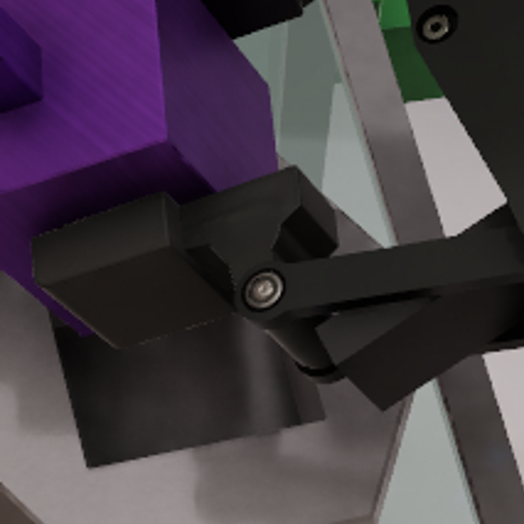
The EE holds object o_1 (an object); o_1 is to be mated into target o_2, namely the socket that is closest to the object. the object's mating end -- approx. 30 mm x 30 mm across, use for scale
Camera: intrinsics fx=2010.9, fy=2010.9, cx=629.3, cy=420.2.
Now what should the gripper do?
Swing the object's tail end 27.4 degrees to the right, pivoting on its lower end. Twist it 8.8 degrees anticlockwise, as seen from its tail end. Move the object 13.6 mm nearer to the camera. Then push it straight in.
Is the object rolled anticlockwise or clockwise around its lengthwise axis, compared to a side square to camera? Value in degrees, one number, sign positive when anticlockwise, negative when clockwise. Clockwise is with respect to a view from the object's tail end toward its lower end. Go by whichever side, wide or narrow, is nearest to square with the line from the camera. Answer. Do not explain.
-32.1
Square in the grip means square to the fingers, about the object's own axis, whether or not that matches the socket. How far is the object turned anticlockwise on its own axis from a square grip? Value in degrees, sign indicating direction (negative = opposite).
-1.3
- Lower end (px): [177, 209]
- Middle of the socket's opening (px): [181, 341]
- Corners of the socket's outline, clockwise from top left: [36, 262], [267, 222], [327, 419], [86, 469]
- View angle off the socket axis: 29.1 degrees
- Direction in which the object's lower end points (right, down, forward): [0.27, 0.39, 0.88]
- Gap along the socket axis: 11.4 mm
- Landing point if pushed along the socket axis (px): [177, 254]
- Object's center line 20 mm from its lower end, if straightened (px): [177, 122]
